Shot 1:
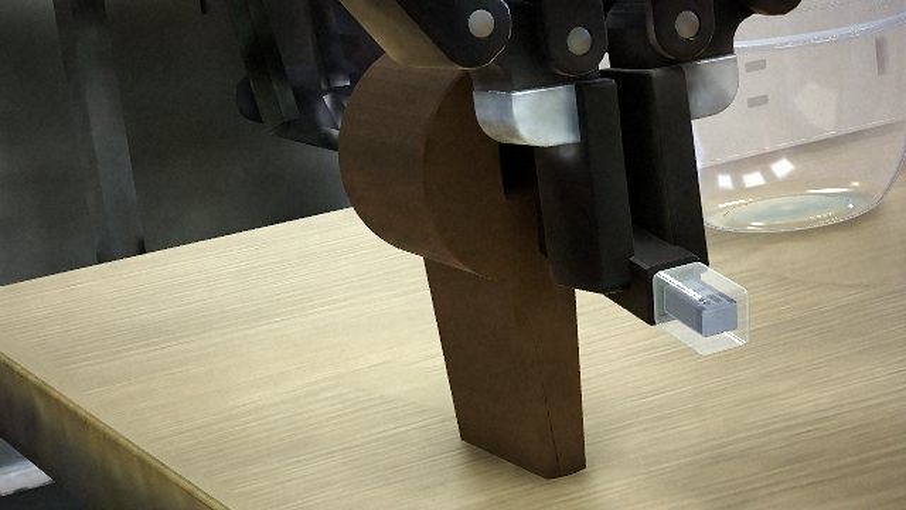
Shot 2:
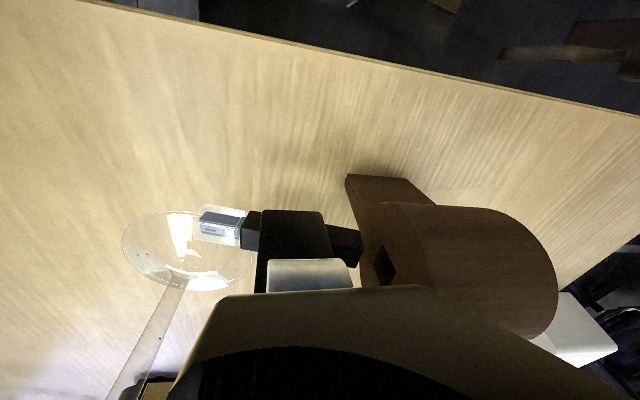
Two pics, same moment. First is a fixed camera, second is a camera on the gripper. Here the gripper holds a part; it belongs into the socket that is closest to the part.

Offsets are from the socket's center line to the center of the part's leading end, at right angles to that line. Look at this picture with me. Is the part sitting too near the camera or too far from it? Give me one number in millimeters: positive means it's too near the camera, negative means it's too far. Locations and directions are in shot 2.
-9 mm
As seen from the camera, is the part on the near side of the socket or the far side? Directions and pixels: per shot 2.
far
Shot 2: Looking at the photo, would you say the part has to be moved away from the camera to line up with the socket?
No
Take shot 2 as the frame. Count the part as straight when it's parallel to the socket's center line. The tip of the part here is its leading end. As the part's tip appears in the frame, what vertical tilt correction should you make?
Tip tilted up
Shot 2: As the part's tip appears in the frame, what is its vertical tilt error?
Tip tilted down
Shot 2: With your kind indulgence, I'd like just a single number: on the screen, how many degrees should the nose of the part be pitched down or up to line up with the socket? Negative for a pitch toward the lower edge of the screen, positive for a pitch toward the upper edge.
+8.5°
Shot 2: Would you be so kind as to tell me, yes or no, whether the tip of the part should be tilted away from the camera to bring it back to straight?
Yes
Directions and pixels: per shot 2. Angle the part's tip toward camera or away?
away
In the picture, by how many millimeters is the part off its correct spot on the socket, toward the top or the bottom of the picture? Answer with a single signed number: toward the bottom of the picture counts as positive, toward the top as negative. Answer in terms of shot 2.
-7 mm
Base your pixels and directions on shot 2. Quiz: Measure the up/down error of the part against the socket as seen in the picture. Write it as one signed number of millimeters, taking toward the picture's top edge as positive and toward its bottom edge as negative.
+7 mm
